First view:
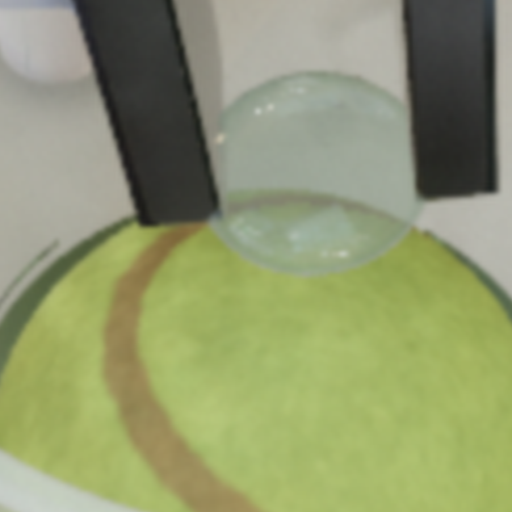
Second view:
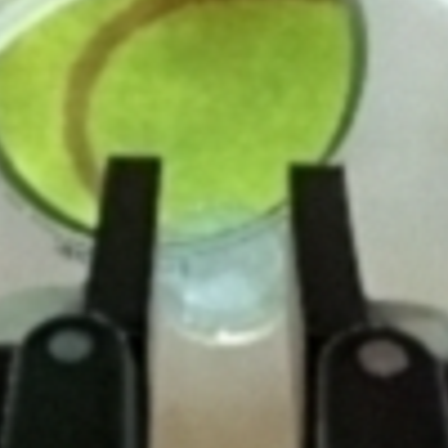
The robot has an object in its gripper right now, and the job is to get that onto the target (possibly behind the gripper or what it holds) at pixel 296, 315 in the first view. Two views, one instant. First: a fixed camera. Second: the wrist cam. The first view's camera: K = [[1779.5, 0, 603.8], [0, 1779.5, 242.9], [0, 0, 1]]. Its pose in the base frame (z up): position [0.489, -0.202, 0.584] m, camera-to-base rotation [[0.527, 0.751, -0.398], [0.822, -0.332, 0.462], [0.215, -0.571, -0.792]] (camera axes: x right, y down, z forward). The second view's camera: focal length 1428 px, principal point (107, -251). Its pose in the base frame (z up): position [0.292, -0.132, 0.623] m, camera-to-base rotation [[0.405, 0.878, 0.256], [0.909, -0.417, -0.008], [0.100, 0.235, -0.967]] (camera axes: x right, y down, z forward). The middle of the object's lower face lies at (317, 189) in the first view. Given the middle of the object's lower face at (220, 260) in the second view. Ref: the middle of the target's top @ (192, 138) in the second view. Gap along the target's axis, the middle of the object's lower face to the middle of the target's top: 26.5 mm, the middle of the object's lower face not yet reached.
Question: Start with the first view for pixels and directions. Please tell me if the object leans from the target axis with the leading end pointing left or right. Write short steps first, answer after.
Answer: Leading end at (317, 189)
10 mm back along its center line: (307, 123)
If it were straight, that would be at (328, 120)
The difference has a component of 19.9 px left
At about 11.85 px/mm, that's 19.9 / 11.85 = 1.7 mm
Its rear end leans asin(1.7 / 10) = 10° that way, so its leading end points right
Final answer: right
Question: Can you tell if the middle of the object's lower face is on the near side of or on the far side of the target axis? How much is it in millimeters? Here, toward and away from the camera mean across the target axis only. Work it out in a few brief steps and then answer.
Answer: The first view: leading end at (317, 189), target at (296, 315)
The second view: leading end at (220, 260), target at (192, 138)
Let g be the gap along the axis, d the offset away from the first view's camera, and s the offset to the right in the first view
s ≈ 0.3 mm
In the first view it looks 11.5 mm out along the axis: 0.54 g + 0.84 d = 11.5
In the second view it looks 16.2 mm out along the axis: 0.5 g - 0.77 d + 0.38 s = 16.2
Solving: g = 26.8 mm, d = -3.5 mm
Final answer: 3.5 mm to the near side
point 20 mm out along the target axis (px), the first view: (312, 201)
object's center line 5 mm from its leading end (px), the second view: (220, 283)
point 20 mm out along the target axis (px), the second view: (215, 210)
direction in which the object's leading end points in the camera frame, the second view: [0.08, -0.26, 0.96]
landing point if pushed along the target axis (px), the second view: (190, 159)
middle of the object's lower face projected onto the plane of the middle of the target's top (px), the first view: (295, 344)
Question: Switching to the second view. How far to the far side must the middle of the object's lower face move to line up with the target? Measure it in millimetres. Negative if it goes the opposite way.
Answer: -3.3
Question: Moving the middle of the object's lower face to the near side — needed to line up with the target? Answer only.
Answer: yes
